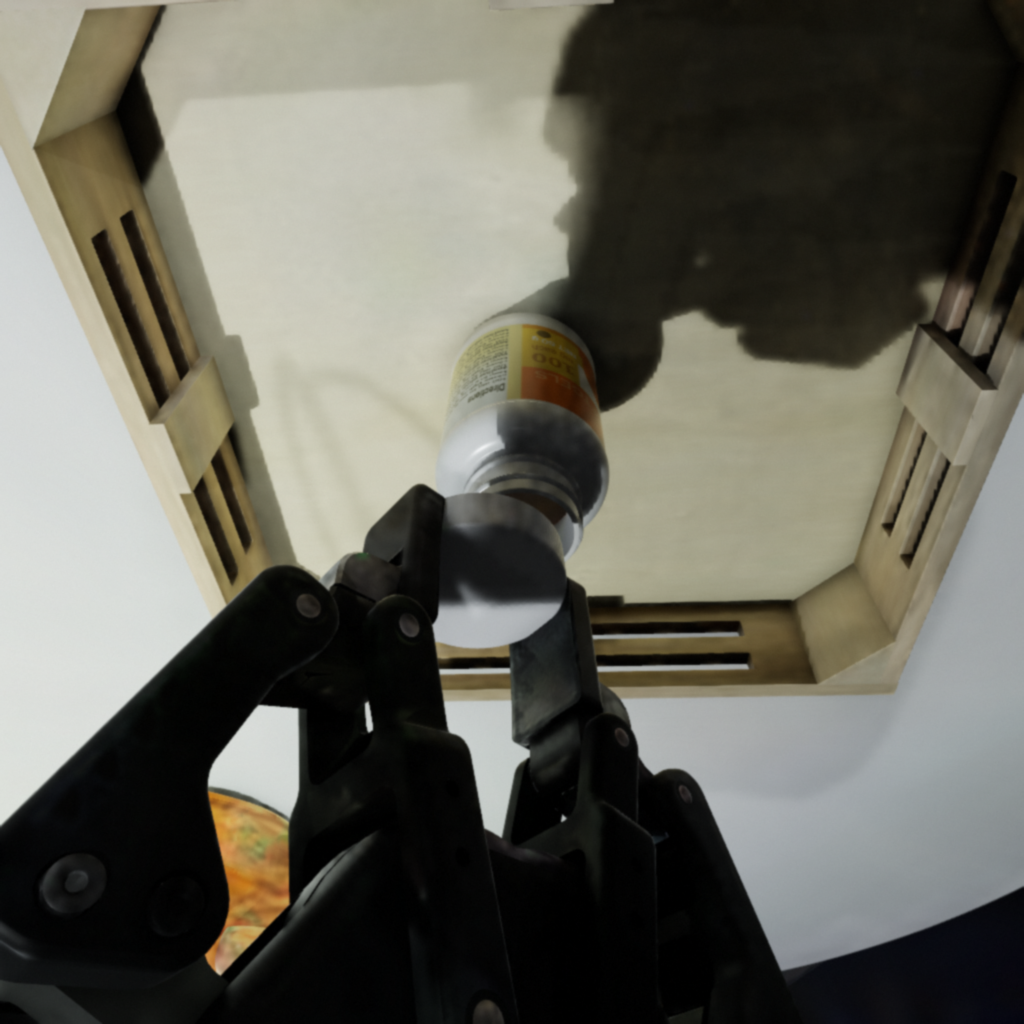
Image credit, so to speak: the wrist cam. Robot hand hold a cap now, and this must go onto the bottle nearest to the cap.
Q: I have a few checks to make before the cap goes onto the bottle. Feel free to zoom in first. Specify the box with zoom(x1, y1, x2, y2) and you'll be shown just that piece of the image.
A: zoom(290, 190, 700, 600)
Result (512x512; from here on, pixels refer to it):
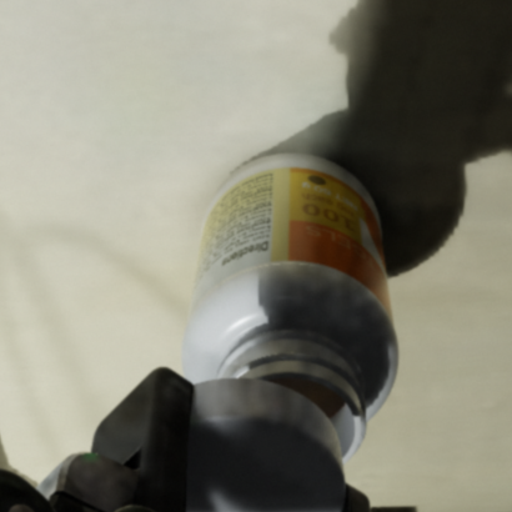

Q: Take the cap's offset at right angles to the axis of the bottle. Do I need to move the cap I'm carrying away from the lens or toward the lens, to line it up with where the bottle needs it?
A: I need to move it away from the lens.

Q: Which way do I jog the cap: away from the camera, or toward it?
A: away

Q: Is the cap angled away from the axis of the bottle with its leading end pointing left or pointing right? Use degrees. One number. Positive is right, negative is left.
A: -4

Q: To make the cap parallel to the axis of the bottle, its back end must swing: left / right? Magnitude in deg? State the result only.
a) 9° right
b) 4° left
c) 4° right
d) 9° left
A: b
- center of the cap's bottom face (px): (235, 460)
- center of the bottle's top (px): (288, 431)
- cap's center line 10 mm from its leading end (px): (236, 497)
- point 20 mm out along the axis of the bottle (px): (288, 490)
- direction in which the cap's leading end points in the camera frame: [-0.05, -0.63, 0.78]
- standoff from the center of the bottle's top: 35.4 mm
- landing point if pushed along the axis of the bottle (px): (244, 353)
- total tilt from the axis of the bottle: 4°
